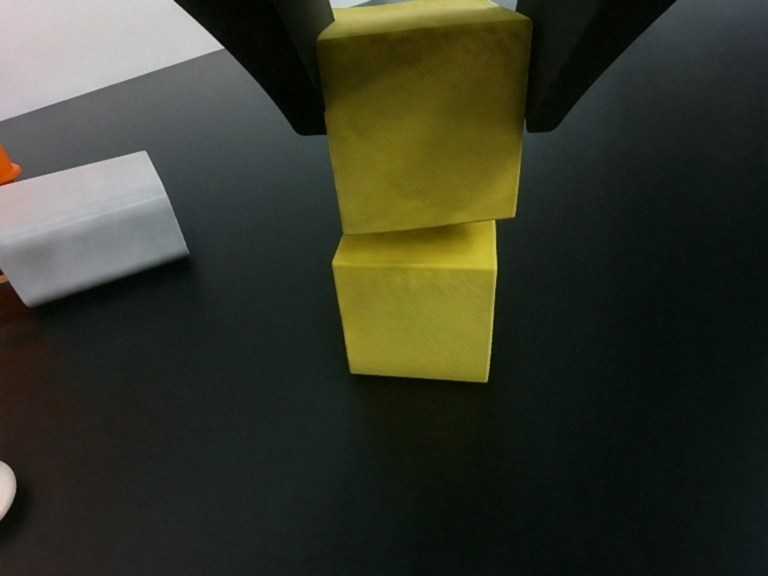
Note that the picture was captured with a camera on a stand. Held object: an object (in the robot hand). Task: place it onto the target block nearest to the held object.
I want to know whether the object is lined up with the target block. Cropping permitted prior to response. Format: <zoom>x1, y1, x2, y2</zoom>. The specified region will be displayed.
<zoom>120, 10, 560, 450</zoom>
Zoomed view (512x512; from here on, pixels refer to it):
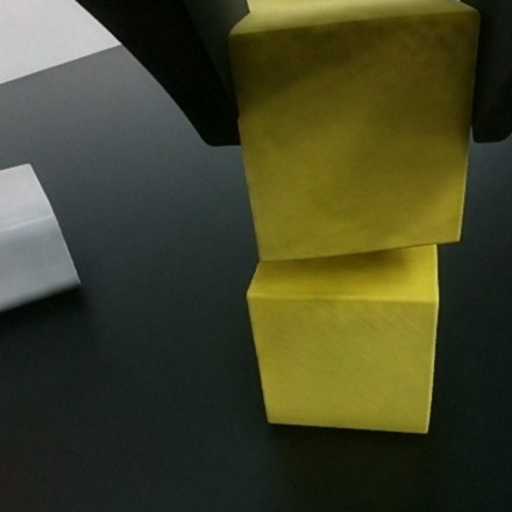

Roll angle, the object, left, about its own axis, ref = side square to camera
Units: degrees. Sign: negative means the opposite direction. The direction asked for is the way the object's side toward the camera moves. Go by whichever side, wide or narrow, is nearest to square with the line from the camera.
-7

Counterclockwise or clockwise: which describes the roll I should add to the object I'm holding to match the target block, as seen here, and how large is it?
Clockwise, 14°.

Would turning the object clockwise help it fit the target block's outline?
Yes.

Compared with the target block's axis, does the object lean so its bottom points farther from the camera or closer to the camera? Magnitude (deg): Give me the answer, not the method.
0°

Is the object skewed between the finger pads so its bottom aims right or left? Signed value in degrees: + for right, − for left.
0

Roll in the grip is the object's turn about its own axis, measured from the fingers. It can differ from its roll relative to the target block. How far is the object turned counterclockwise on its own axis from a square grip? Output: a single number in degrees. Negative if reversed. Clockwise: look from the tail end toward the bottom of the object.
+7

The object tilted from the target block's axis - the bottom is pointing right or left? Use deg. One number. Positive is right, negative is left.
0
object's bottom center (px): (347, 209)
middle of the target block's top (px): (347, 246)
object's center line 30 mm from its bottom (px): (341, 34)
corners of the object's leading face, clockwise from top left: (256, 181), (414, 165), (463, 244), (259, 266)
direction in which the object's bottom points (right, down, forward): [0.07, 0.80, 0.60]
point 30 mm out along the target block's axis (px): (342, 88)
